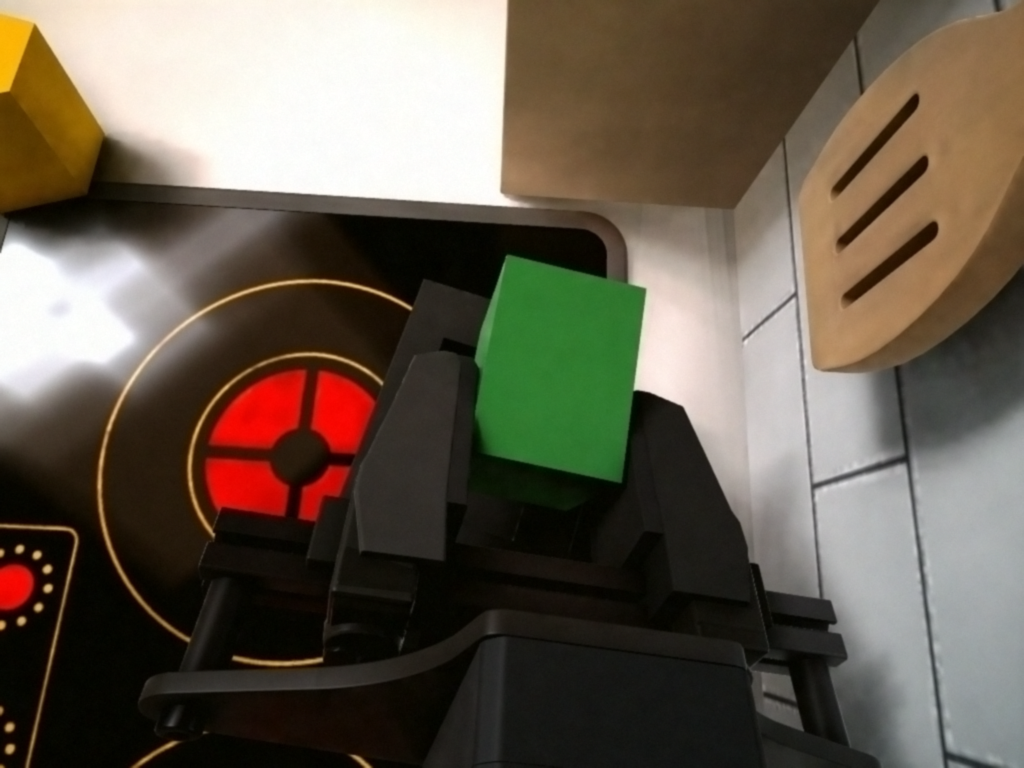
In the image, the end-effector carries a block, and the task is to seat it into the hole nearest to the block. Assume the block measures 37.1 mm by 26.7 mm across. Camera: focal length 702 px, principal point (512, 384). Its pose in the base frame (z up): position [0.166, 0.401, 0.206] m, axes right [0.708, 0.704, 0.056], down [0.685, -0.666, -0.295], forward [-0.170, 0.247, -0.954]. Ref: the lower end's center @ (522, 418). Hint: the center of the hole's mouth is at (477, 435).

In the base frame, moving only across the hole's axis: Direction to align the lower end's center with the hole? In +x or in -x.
-x
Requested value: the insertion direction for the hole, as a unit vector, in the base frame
[0.00, 0.00, -1.00]
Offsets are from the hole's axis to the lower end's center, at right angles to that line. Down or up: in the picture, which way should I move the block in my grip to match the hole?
down
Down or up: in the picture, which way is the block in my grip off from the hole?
up
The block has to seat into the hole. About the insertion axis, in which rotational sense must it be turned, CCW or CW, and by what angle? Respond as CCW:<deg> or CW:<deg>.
CW:7
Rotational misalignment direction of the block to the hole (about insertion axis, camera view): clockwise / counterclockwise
counterclockwise
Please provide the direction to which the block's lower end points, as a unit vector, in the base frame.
[-0.08, -0.08, -0.99]
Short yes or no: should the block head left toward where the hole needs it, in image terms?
Yes
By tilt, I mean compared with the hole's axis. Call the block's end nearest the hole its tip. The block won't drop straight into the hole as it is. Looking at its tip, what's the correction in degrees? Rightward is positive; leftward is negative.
+6°
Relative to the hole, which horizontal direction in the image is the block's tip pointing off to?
Left
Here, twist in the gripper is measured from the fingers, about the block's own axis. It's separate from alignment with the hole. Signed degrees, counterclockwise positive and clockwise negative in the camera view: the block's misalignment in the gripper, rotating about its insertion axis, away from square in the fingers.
-3°
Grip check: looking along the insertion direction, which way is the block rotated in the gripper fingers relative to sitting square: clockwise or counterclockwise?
Clockwise
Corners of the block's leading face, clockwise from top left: (480, 331), (590, 356), (566, 511), (448, 486)
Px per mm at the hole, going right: 4.3
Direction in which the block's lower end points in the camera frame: [-0.17, 0.29, 0.94]
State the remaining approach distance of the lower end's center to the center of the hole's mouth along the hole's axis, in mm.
Can't tell exactly when looking along the axis: roughly 2 to 19 mm. A side view would help.
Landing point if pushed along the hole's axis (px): (520, 424)
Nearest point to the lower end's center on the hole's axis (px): (477, 429)
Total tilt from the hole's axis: 6 deg
